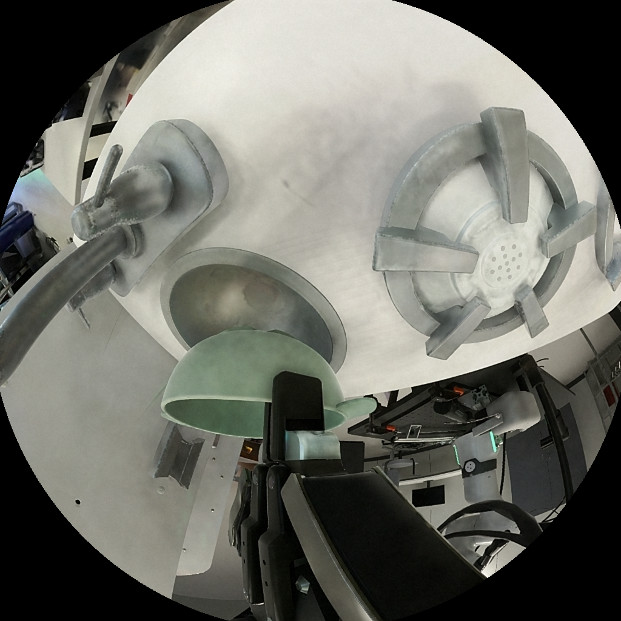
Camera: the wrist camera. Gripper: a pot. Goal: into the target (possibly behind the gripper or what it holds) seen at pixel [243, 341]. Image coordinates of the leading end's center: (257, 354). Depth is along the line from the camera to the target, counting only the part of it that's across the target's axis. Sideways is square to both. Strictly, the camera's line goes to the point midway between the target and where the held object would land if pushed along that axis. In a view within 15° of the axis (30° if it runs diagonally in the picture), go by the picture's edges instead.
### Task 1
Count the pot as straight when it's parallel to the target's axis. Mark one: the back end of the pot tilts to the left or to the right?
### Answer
right
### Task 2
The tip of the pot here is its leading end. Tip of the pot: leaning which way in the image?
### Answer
Left
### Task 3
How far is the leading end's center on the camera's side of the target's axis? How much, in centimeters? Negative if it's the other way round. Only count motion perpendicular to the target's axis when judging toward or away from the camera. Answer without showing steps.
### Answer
0.83
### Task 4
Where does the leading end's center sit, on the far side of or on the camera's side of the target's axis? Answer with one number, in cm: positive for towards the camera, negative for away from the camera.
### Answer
0.83
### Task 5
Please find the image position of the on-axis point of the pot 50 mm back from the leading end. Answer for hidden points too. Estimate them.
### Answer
(254, 418)
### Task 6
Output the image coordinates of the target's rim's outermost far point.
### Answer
(231, 376)
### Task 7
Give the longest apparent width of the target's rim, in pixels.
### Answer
173 px
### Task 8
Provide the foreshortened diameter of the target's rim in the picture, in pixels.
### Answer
106 px
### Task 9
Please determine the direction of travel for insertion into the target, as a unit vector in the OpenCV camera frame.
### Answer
[0.15, -0.66, 0.73]
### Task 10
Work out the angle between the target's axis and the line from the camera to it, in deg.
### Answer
56.3 degrees
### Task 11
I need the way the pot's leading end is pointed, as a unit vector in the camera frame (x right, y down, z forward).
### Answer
[-0.07, -0.75, 0.65]
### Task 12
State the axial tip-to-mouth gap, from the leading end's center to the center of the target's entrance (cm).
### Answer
1.06 cm
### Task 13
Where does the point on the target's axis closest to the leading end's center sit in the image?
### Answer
(238, 351)
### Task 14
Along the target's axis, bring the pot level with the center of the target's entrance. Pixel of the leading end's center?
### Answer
(261, 343)
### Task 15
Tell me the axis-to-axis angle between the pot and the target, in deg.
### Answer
14.7 degrees
